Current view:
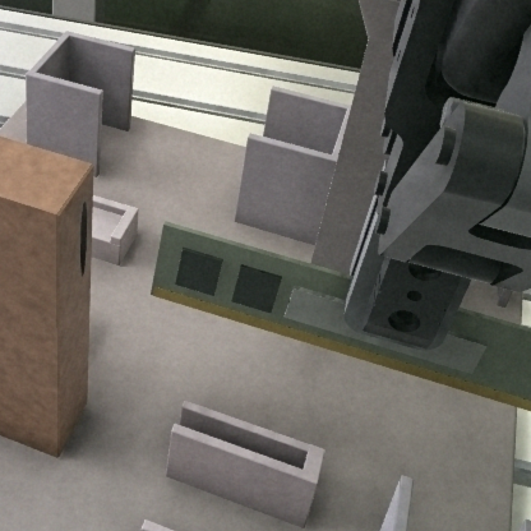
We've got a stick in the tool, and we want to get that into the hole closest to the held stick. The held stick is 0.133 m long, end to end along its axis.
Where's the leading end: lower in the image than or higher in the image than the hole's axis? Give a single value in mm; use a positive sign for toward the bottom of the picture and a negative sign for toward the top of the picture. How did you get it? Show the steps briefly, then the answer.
Leading end at (157, 258), hole at (83, 240)
Gap along the axis ≈ 20.4 mm
Pushed straight in, it lands at (81, 234)
Its miss has a component of 4.4 px toward the top of the picture
Scale that way ≈ 4.03 px/mm
Offset = 4.4 / 4.03 = 1.1 mm
Answer: -1.1

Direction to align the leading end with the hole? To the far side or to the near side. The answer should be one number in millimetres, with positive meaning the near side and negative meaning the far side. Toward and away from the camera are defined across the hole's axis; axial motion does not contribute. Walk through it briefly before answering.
Leading end at (157, 258), hole at (83, 240)
Gap along the axis ≈ 20.4 mm
Pushed straight in, it lands at (81, 234)
Its miss has a component of 4.1 px to the near side
Scale that way ≈ 1.14 px/mm
Offset = 4.1 / 1.14 = 3.6 mm
Answer: -3.6

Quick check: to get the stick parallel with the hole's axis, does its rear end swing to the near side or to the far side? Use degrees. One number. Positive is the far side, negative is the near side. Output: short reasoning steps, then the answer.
If it were straight, the stick would be seen about 78° from end-on
It's seen about 85° from end-on
Its rear end leans 85 - 78 = 7° to the far side, so its leading end points to the near side
Answer: -7

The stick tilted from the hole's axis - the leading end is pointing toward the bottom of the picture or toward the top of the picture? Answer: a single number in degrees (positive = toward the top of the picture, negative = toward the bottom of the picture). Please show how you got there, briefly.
Leading end at (157, 258)
50 mm back along its center line: (358, 319)
If it were straight, that would be at (359, 324)
The difference has a component of 4.4 px toward the top of the picture
At about 4.36 px/mm, that's 4.4 / 4.36 = 1.0 mm
Its rear end leans asin(1.0 / 50) = 1° that way, so its leading end points toward the bottom of the picture
Answer: -1

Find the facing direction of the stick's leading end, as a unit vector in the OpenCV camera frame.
[-0.96, -0.26, 0.14]

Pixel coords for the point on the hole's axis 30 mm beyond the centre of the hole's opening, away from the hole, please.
(195, 276)
